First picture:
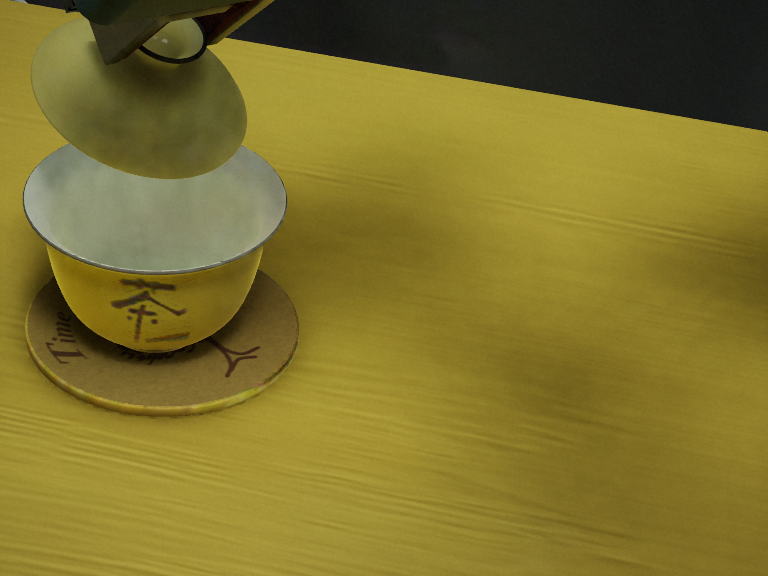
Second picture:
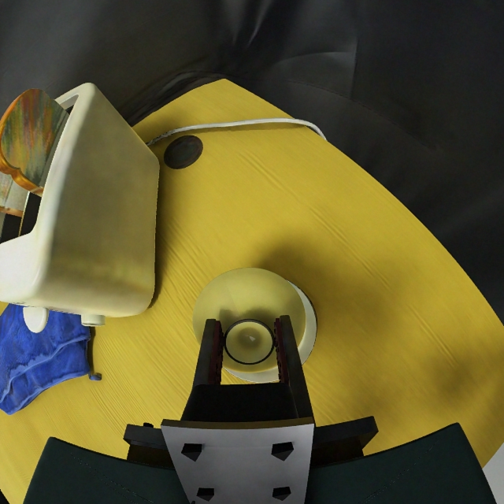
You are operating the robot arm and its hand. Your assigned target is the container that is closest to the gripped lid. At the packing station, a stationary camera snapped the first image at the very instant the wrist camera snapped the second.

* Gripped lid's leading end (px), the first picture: [139, 97]
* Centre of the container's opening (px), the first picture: [155, 196]
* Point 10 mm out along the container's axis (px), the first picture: [155, 171]
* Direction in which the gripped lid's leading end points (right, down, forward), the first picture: [-0.36, 0.63, 0.69]
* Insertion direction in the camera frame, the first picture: [-0.07, 0.81, 0.59]
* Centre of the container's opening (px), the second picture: [260, 328]
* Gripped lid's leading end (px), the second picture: [249, 323]
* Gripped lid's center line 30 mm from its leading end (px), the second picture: [249, 342]
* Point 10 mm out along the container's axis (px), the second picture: [258, 329]
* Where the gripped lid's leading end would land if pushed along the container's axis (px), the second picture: [256, 322]
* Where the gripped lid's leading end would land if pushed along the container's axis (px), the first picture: [139, 191]
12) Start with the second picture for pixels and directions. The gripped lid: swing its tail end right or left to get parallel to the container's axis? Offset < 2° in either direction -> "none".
Left
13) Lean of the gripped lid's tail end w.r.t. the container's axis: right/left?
Right
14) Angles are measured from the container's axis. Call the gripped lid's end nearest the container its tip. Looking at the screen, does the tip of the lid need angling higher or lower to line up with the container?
Lower
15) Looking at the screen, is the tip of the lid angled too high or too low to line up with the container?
Too high
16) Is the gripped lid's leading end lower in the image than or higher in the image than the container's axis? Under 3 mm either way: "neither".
Higher
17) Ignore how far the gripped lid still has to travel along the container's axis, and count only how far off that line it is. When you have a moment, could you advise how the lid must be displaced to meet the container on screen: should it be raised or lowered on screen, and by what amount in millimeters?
Lowered, 5.4 mm
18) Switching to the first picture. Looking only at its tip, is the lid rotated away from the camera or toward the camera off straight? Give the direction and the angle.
Away from the camera, 12°
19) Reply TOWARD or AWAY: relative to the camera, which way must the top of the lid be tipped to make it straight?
AWAY
